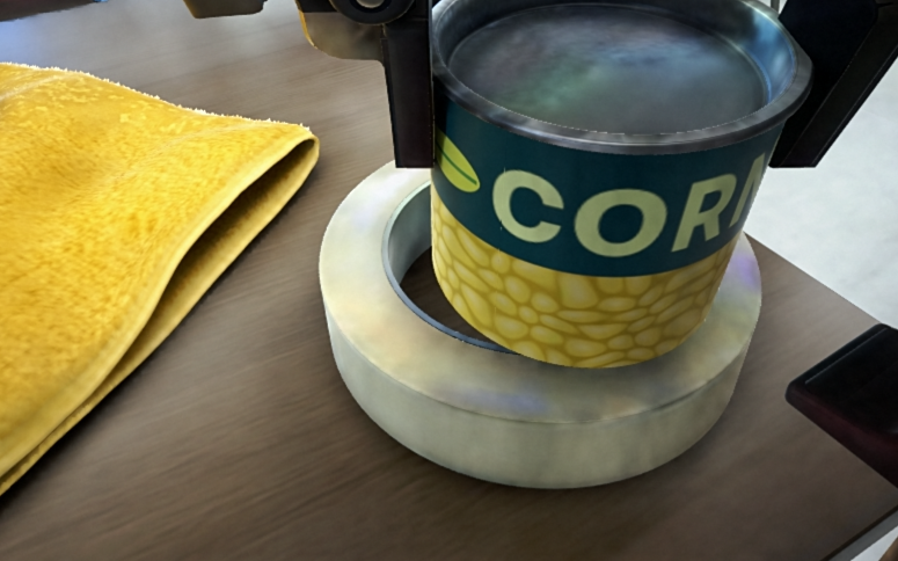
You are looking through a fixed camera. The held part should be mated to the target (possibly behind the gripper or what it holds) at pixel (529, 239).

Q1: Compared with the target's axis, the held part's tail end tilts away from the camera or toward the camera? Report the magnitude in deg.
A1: toward, 4 degrees
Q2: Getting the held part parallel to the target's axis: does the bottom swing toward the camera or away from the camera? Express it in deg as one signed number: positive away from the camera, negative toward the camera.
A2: -4
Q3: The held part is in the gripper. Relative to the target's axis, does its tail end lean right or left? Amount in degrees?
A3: right, 2 degrees
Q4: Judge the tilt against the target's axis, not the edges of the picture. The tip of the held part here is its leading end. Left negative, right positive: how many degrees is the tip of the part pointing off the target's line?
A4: -2°
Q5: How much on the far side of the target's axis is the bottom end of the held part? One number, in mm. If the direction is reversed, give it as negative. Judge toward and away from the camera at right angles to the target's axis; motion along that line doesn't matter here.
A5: -18.5
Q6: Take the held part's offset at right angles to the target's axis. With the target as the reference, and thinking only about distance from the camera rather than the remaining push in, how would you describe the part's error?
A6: Closer to the camera than the target
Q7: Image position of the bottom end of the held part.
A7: (568, 253)
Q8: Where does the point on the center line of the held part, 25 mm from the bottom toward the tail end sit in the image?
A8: (582, 169)
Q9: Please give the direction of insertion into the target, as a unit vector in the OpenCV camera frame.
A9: [0.06, 0.81, 0.59]
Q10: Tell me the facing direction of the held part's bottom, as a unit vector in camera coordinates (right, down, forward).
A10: [0.04, 0.76, 0.65]
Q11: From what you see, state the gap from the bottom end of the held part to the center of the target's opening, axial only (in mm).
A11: 12.7 mm
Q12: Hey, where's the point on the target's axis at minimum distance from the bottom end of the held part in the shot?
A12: (531, 201)
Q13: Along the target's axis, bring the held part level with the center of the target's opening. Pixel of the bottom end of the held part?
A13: (564, 292)
